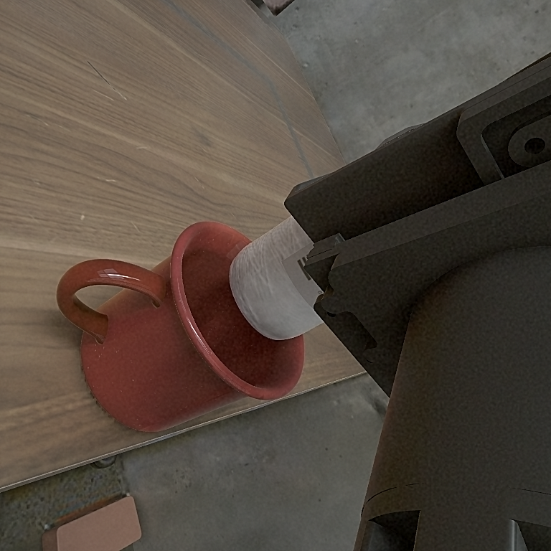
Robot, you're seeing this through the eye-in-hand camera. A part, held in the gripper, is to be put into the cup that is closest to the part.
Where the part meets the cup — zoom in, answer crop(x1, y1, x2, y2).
crop(30, 220, 360, 550)
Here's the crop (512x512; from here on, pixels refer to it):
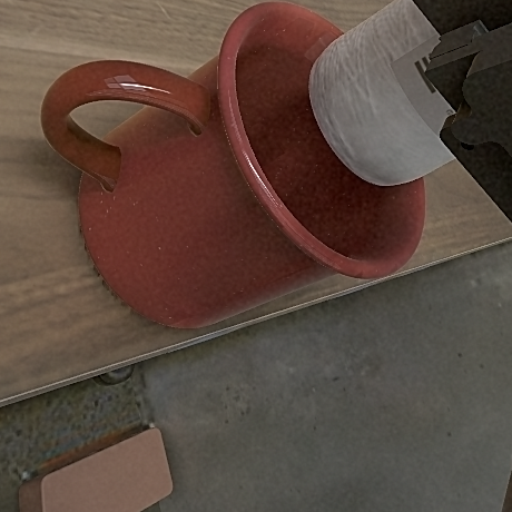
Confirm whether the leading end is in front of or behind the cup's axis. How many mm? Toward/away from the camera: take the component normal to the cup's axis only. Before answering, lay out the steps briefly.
Leading end at (349, 124), cup at (340, 129)
Gap along the axis ≈ 3.4 mm
Pushed straight in, it lands at (341, 129)
Its miss has a component of 1.1 px away from the viewer
Scale that way ≈ 1.65 px/mm
Offset = 1.1 / 1.65 = 0.7 mm
Answer: Behind, 0.7 mm
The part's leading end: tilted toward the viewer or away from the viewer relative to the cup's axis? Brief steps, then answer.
Leading end at (349, 124)
20 mm back along its center line: (400, 94)
If it were straight, that would be at (399, 96)
The difference has a component of 2.0 px away from the viewer
At about 1.44 px/mm, that's 2.0 / 1.44 = 1.4 mm
Its back end leans asin(1.4 / 20) = 4° that way, so its leading end points toward the viewer
Answer: Toward
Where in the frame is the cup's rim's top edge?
(274, 9)
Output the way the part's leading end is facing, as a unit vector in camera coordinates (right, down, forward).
[-0.79, 0.48, 0.39]
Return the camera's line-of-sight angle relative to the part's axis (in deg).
63 degrees
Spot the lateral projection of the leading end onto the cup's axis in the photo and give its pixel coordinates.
(348, 124)
